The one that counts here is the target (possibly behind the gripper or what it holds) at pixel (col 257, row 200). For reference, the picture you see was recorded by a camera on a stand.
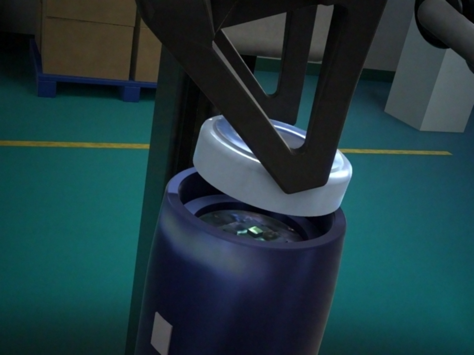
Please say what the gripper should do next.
Tilt the held workpiece's top 5.2 deg to the left, pivoting on its lower end. Shift the held workpiece 2.0 mm to the left and 3.0 mm toward the viewer. Then push it straight in.
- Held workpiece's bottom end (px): [267, 176]
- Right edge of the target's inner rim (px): [335, 217]
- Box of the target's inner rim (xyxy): [179, 167, 335, 241]
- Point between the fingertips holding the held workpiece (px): [291, 155]
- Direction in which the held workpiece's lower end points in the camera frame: [-0.26, 0.88, 0.38]
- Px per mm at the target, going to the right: 2.5
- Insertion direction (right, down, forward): [-0.18, 0.90, 0.39]
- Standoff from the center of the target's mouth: 9.5 mm
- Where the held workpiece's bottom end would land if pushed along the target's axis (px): [262, 198]
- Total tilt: 5.2 deg
